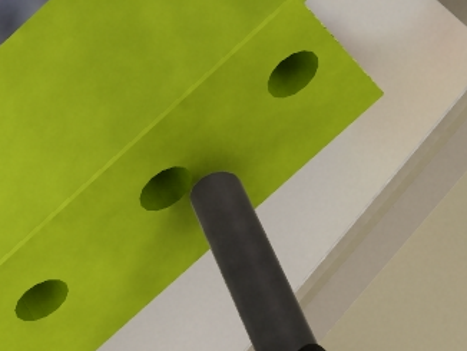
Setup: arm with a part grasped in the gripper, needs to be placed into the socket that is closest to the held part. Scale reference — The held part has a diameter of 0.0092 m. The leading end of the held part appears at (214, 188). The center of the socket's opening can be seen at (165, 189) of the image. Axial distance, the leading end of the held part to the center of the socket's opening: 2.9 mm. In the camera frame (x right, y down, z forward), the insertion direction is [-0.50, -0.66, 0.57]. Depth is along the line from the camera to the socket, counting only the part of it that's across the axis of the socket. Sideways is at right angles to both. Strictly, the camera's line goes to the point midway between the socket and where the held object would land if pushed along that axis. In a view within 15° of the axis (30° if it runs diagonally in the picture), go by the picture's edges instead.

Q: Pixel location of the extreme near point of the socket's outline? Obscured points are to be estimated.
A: (155, 175)
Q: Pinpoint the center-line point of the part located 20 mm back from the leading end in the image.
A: (254, 277)
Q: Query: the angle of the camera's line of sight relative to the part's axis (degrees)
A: 50°
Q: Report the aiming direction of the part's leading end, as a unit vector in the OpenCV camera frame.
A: [-0.32, -0.69, 0.65]
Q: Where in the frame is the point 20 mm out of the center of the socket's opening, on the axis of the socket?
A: (226, 273)
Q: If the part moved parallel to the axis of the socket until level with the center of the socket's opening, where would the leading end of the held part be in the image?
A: (205, 176)
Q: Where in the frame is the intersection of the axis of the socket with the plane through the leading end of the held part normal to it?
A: (174, 200)
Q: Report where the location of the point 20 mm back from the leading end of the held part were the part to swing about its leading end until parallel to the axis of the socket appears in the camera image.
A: (276, 271)
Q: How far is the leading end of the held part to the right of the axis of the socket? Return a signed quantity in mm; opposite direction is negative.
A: 6.5
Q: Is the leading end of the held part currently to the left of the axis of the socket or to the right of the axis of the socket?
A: right
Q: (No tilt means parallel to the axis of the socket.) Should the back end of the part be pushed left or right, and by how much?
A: Right, 10°
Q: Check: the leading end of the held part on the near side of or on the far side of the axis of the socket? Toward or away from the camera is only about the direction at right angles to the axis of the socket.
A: far side
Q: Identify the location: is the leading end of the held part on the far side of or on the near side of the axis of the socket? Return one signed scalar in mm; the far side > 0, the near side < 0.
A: 4.1
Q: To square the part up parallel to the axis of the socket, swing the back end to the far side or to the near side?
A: far side
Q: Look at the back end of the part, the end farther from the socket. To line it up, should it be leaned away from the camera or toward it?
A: Away
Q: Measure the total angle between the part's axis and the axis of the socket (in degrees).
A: 12°
